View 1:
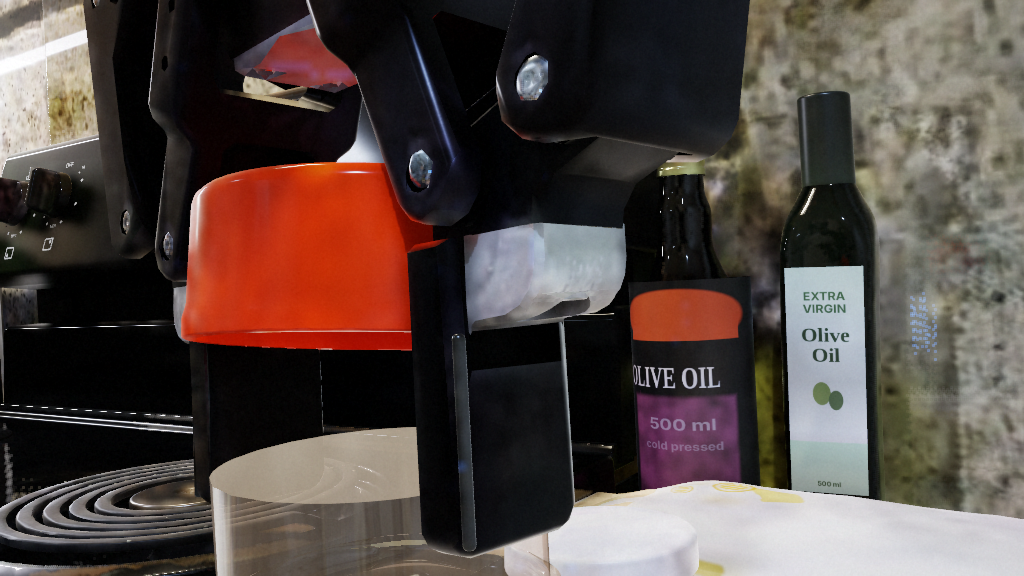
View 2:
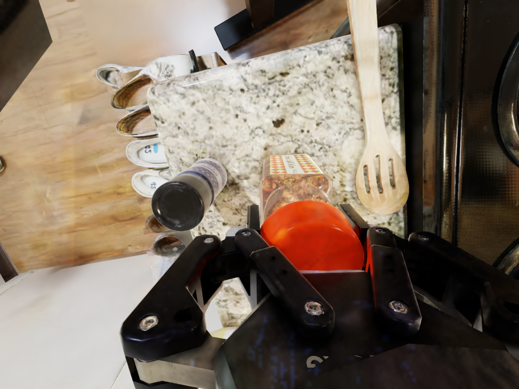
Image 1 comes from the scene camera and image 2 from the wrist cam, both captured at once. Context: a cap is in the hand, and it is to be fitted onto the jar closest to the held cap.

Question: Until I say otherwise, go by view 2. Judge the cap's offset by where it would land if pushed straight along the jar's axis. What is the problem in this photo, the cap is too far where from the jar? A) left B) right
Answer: A

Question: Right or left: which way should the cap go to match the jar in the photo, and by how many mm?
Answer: Right, 0.7 mm

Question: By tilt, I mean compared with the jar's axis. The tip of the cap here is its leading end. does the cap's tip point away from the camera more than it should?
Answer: no
